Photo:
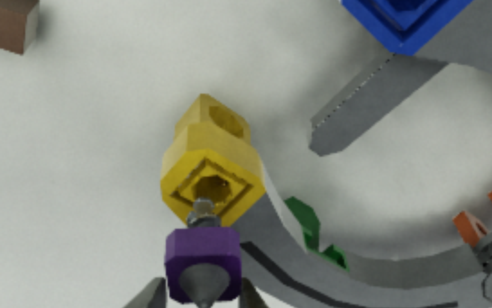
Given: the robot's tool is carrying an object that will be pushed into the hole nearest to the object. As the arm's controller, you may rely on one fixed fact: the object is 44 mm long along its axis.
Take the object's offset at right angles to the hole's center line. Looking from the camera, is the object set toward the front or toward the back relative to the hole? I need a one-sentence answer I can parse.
It is set toward the back.

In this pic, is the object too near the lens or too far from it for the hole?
Too far

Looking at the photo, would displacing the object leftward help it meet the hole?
No

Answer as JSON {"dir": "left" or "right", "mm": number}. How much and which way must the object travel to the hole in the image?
{"dir": "right", "mm": 2.8}

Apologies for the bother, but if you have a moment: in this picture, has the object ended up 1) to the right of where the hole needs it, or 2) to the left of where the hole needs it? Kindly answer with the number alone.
2
